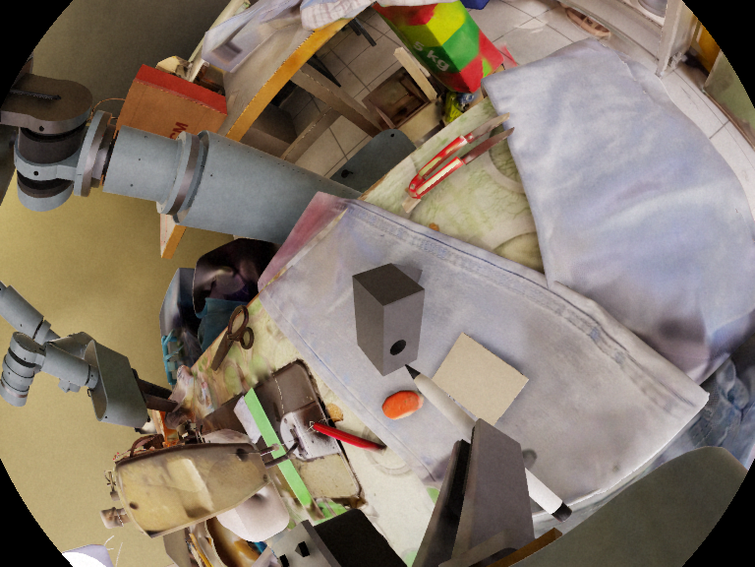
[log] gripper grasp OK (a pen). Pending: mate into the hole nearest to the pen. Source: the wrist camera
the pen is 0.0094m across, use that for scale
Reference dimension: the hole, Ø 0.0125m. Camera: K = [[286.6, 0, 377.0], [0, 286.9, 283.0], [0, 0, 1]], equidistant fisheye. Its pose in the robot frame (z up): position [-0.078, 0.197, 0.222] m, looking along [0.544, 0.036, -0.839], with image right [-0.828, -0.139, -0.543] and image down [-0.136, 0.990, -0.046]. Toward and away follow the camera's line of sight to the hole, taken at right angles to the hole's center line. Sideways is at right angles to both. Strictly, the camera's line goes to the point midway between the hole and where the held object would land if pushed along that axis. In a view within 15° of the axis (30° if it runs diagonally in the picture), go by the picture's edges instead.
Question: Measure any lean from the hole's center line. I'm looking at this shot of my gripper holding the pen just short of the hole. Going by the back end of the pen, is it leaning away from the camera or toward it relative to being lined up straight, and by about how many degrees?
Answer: Away from the camera, 9°
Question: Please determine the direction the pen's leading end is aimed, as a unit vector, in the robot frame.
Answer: [0.89, -0.43, -0.13]
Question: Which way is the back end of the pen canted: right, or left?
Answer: It's canted right.
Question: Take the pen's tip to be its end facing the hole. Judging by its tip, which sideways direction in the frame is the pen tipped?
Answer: Left
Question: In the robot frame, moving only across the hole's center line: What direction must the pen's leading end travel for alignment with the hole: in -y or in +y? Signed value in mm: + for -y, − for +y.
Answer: 3
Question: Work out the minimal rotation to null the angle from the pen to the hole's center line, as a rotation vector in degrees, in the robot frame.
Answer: [4, 8, 3]
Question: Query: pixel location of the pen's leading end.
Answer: x=404, y=364
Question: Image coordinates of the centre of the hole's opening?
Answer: x=398, y=347
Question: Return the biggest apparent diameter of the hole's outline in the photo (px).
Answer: 20 px
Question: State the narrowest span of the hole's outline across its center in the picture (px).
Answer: 11 px
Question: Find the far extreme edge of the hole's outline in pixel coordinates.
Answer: x=401, y=351
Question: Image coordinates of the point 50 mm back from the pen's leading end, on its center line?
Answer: x=463, y=421
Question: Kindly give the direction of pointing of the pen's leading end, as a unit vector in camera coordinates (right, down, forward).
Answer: [-0.61, -0.54, 0.58]
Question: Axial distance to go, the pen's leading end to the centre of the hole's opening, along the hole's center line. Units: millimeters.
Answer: 13 mm
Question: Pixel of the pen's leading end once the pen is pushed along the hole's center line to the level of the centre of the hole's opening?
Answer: x=393, y=351
